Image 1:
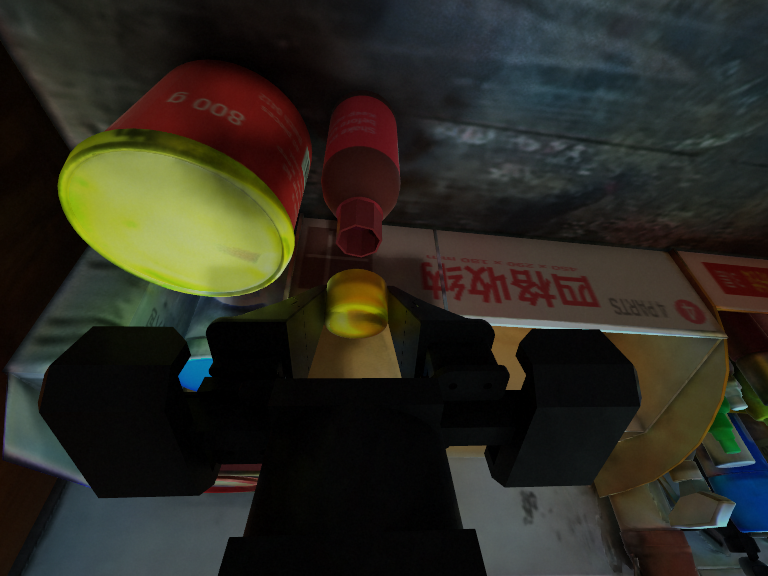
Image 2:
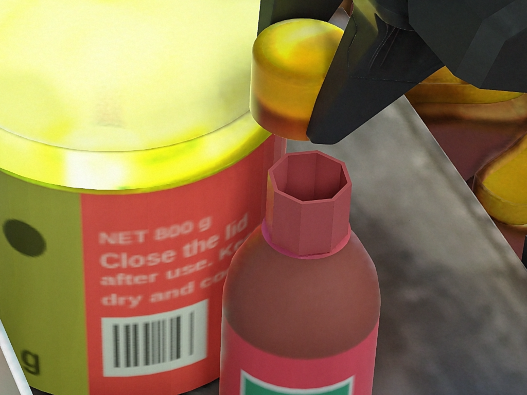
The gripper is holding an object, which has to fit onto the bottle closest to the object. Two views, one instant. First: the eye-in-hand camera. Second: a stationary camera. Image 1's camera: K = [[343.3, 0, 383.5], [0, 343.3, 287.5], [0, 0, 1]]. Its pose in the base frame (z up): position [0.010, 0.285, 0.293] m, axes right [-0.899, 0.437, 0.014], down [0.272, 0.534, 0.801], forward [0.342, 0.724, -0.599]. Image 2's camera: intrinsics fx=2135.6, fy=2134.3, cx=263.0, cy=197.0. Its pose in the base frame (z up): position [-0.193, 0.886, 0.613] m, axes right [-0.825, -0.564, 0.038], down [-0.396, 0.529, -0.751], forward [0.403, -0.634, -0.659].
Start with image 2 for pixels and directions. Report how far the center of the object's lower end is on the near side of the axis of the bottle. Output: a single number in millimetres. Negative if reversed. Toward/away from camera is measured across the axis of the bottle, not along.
2.5

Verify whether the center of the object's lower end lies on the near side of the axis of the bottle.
Yes
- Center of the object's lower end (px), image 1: (357, 285)
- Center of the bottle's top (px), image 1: (358, 241)
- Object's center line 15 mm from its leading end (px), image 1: (356, 307)
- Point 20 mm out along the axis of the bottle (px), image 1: (357, 266)
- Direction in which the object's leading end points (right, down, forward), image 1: [-0.02, -0.80, 0.60]
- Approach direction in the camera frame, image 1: [-0.01, -0.80, 0.60]
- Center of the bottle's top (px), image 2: (309, 176)
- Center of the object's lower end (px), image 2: (301, 111)
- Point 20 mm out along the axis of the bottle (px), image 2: (312, 131)
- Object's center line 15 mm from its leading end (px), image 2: (303, 75)
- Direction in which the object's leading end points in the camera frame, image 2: [-0.04, 0.75, 0.67]
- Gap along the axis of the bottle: 30.1 mm
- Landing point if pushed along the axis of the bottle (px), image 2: (296, 180)
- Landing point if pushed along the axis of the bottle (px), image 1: (358, 247)
